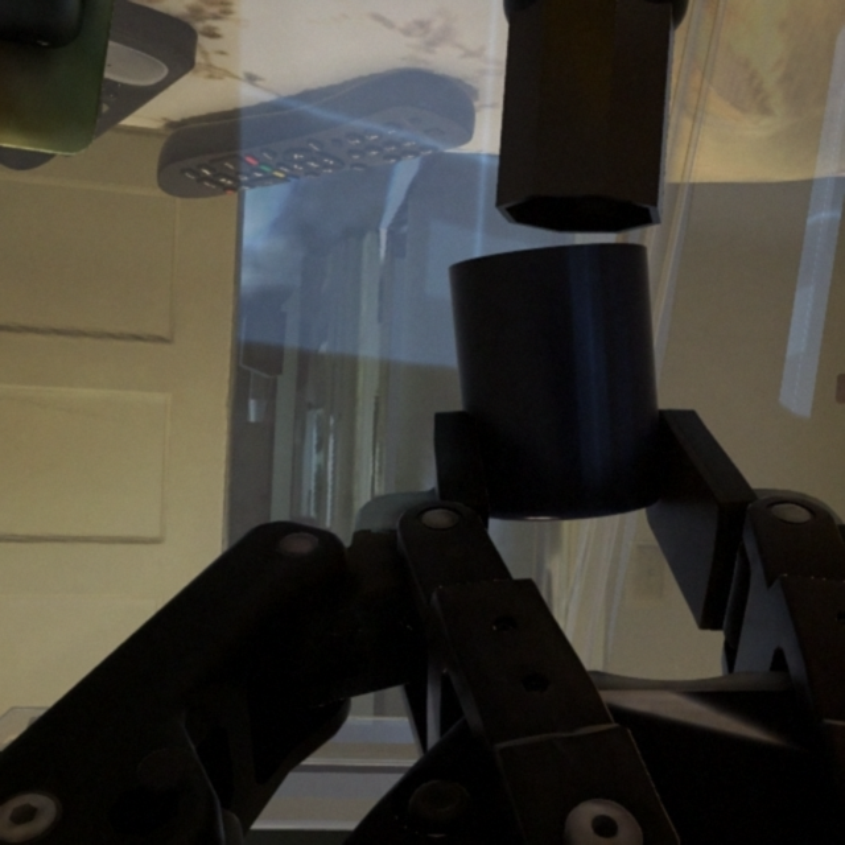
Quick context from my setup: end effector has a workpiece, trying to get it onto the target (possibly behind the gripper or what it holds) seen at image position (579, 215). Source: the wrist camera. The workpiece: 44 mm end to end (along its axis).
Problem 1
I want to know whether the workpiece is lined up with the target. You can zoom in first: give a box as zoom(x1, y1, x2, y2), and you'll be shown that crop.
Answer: zoom(370, 140, 810, 580)
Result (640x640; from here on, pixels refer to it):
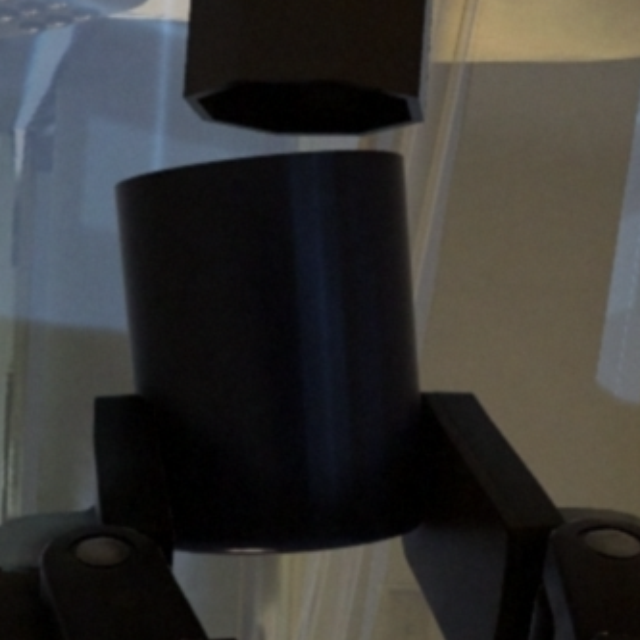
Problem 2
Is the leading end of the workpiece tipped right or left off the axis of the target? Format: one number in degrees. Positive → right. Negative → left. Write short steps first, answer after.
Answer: Leading end at (256, 172)
30 mm back along its center line: (277, 420)
If it were straight, that would be at (239, 421)
The difference has a component of 37.3 px right
At about 8.35 px/mm, that's 37.3 / 8.35 = 4.5 mm
Its tail end leans asin(4.5 / 30) = 9° that way, so its leading end points left
=> -9
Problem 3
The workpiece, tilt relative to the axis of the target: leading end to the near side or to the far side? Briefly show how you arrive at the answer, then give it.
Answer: If it were straight, the workpiece would be seen about 79° from end-on
It's seen about 84° from end-on
Its tail end leans 84 - 79 = 5° to the far side, so its leading end points to the near side
=> Near side
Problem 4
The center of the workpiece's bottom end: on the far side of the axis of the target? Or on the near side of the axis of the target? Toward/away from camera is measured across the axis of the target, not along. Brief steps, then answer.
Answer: Leading end at (256, 172), target at (304, 110)
Gap along the axis ≈ 7.0 mm
Pushed straight on, it lands at (260, 114)
Its miss has a component of 6.0 px to the far side
Scale that way ≈ 2.0 px/mm
Offset = 6.0 / 2.0 = 3.0 mm
=> Far side
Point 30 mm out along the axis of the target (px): (287, 363)
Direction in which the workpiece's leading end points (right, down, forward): [-0.09, -0.99, -0.05]
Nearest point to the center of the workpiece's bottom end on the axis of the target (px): (300, 169)
